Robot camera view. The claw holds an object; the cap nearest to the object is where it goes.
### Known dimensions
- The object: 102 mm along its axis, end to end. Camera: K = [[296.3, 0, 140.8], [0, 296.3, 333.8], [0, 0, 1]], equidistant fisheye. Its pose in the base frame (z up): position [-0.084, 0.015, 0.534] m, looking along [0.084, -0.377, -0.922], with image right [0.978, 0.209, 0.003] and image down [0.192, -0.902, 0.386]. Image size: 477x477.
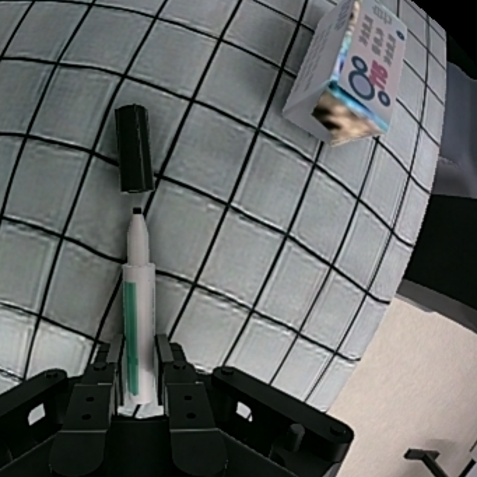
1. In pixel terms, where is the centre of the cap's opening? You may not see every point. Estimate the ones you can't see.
(137, 191)
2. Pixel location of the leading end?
(137, 207)
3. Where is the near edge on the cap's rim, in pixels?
(137, 190)
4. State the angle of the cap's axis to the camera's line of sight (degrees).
85.2°
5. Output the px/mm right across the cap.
2.2
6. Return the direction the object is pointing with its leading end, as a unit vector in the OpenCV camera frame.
[-0.02, -0.93, -0.37]
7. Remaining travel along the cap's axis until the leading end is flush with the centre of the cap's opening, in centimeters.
0.76 cm
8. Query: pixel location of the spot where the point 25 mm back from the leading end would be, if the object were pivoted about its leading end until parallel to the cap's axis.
(141, 259)
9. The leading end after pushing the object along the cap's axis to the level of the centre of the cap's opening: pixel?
(136, 191)
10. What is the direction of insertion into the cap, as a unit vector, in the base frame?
[-0.28, 0.96, 0.00]
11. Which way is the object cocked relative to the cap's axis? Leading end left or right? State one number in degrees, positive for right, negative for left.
3.2
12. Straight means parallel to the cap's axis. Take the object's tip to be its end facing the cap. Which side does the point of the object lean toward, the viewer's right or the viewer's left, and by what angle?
The viewer's right, 3.2°
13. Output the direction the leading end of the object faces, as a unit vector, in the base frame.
[-0.23, 0.97, -0.02]
